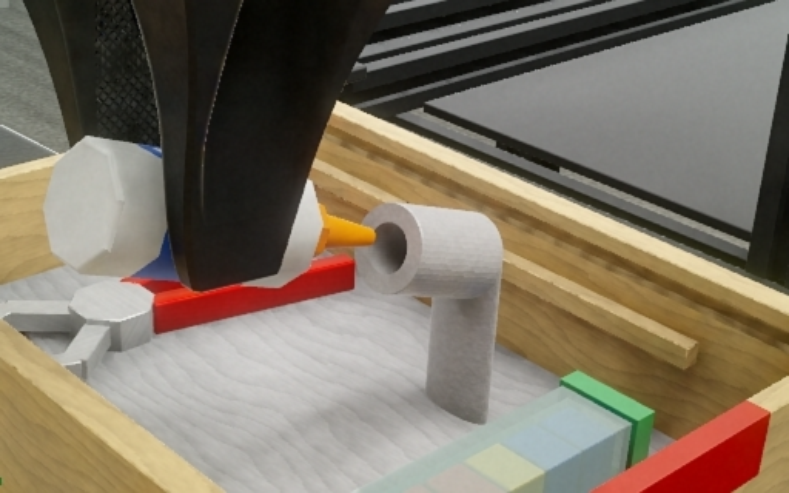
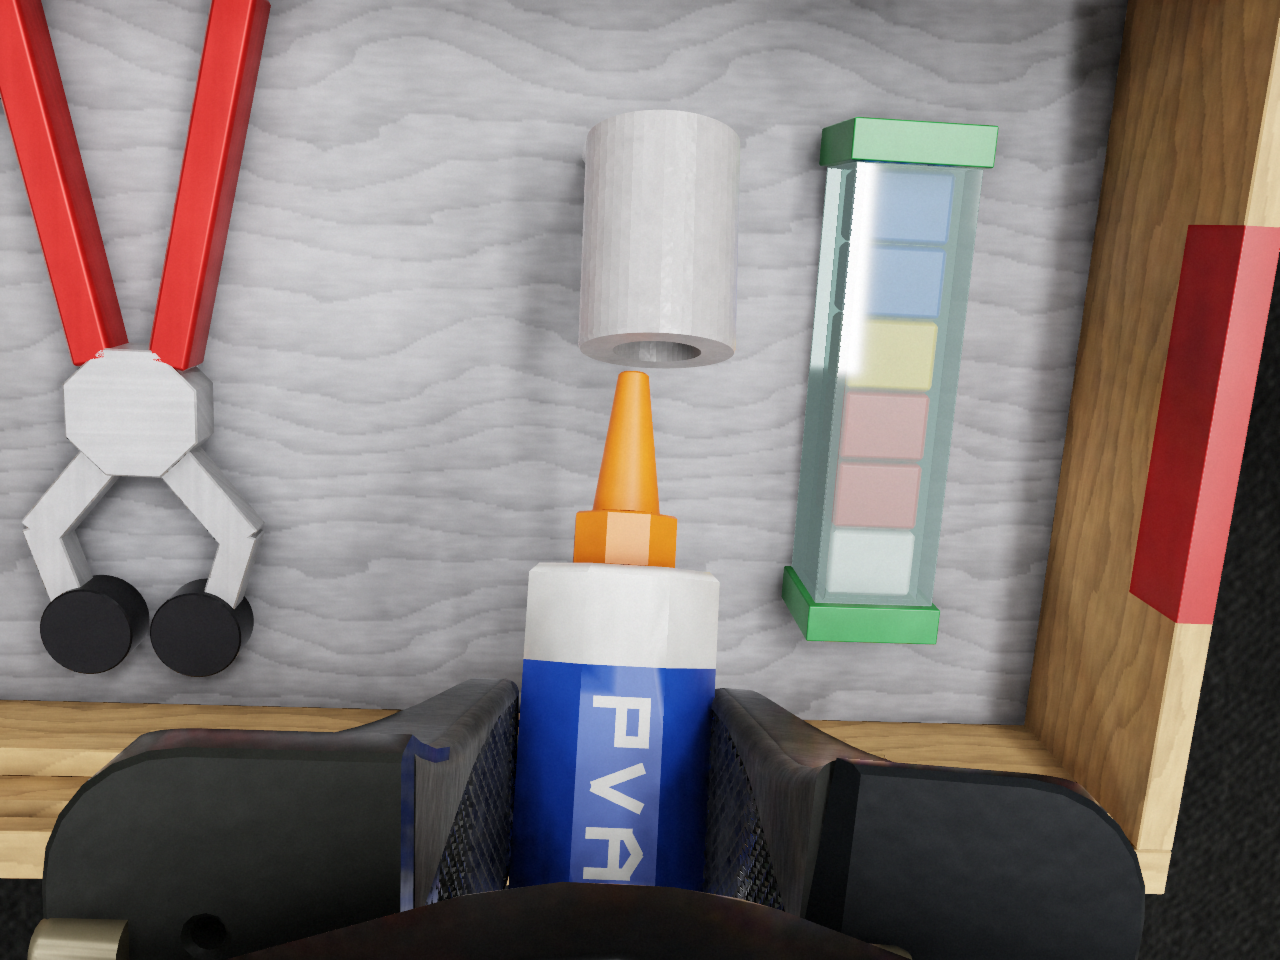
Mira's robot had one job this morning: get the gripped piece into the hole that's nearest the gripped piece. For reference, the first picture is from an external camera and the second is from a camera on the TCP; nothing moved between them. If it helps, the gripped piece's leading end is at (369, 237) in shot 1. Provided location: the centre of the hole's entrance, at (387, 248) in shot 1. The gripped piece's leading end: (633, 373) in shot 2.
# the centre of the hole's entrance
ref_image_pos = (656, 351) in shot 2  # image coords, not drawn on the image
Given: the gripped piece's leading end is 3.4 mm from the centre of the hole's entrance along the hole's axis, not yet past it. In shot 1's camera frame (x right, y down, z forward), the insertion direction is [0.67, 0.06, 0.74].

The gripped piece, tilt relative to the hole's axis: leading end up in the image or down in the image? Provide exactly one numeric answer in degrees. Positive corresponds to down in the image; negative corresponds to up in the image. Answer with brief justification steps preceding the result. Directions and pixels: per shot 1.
Leading end at (369, 237)
50 mm back along its center line: (196, 217)
If it were straight, that would be at (199, 221)
The difference has a component of 3.9 px up in the image
At about 4.99 px/mm, that's 3.9 / 4.99 = 0.8 mm
Its tail end leans asin(0.8 / 50) = 1° that way, so its leading end points down in the image
Answer: +1
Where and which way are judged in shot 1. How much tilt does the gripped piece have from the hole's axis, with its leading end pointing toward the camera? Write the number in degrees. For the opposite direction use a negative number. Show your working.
If it were straight, the gripped piece would be seen about 43° from end-on
It's seen about 44° from end-on
Its tail end leans 44 - 43 = 1° away from the camera, so its leading end points toward the camera
Answer: +1
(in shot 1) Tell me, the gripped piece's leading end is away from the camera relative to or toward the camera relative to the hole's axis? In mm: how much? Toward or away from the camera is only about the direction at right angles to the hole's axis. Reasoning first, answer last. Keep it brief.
Shot 1: leading end at (369, 237), hole at (387, 248)
Shot 2: leading end at (633, 373), hole at (656, 351)
Let g be the gap along the axis, d the offset away from shot 1's camera, and s the offset downward in shot 1
s ≈ -2.2 mm
In shot 1 it looks 4.2 mm out along the axis: 0.68 g + 0.74 d = 4.2
In shot 2 it looks 3.0 mm out along the axis: 0.97 g + 0.05 d + 0.23 s = 3.0
Solving: g = 3.5 mm, d = 2.5 mm
Answer: Away, 2.5 mm
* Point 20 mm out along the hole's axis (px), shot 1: (325, 243)
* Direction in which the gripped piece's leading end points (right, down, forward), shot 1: [0.68, 0.07, 0.73]
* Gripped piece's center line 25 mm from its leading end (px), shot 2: (623, 561)
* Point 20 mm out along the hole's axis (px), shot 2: (652, 499)
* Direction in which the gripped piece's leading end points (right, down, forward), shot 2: [0.05, -0.99, 0.13]
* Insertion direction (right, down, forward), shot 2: [0.03, -0.99, 0.12]
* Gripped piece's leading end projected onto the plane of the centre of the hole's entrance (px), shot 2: (634, 348)
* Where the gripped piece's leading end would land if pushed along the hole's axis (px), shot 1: (380, 238)
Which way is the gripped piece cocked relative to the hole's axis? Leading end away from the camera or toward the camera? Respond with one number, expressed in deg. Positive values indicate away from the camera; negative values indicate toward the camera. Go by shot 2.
+1
